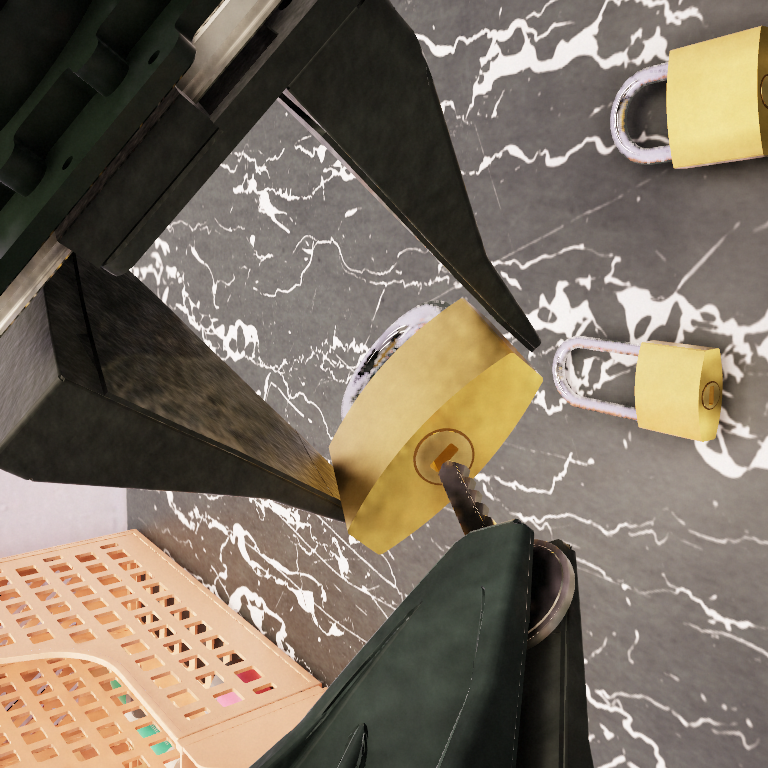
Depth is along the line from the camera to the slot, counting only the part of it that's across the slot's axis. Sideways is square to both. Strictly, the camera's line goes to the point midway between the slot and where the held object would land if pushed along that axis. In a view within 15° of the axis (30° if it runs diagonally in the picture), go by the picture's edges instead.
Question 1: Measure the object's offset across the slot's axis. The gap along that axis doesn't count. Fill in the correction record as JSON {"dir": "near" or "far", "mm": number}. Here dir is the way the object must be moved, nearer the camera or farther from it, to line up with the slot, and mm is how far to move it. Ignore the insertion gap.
{"dir": "far", "mm": 4}
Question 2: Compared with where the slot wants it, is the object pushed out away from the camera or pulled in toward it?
Pulled in
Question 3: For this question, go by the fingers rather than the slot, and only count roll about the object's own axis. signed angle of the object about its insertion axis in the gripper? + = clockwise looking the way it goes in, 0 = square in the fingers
+8°
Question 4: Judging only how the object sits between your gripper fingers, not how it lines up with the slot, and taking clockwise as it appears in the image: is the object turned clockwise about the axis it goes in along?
Yes
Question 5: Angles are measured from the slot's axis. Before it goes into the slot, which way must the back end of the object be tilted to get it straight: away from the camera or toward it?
The back end must be tilted 11° toward the camera.
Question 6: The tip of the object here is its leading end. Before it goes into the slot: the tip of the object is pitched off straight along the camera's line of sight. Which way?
Toward the lens
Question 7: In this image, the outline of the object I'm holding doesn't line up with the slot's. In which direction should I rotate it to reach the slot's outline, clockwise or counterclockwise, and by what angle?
Counterclockwise, 10°.
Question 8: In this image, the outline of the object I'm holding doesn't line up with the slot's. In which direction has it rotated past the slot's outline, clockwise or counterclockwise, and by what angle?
Clockwise, 10°.
